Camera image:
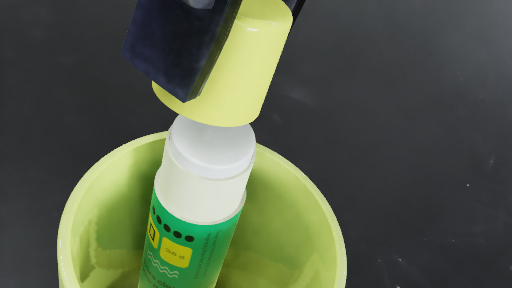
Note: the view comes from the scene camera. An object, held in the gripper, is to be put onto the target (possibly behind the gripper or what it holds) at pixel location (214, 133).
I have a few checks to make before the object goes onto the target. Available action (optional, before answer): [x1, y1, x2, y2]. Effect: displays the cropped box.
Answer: [110, 0, 320, 210]
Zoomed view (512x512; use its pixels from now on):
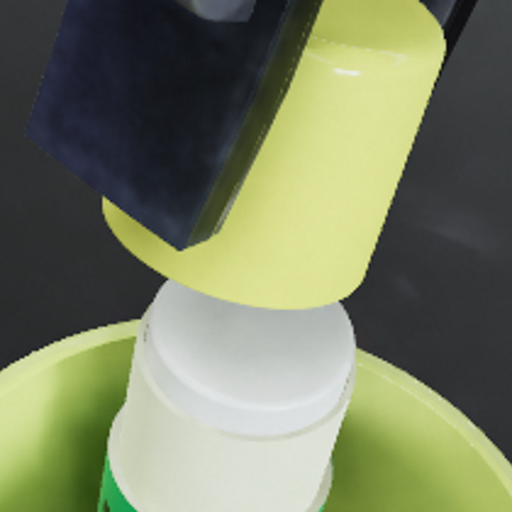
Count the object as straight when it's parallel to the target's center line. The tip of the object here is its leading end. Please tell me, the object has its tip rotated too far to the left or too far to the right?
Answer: Too far to the left.
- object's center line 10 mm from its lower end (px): (260,154)
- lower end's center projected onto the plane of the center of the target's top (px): (220,304)
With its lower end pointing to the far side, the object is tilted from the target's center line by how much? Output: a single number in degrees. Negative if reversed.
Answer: -14
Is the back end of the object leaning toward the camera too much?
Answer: No
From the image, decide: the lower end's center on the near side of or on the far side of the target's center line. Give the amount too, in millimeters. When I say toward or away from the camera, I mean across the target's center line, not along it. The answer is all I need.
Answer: far side, 2.1 mm
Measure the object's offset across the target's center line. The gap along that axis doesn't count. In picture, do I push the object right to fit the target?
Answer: Yes
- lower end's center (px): (236,231)
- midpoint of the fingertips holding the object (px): (234,152)
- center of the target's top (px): (254,325)
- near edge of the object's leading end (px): (220,300)
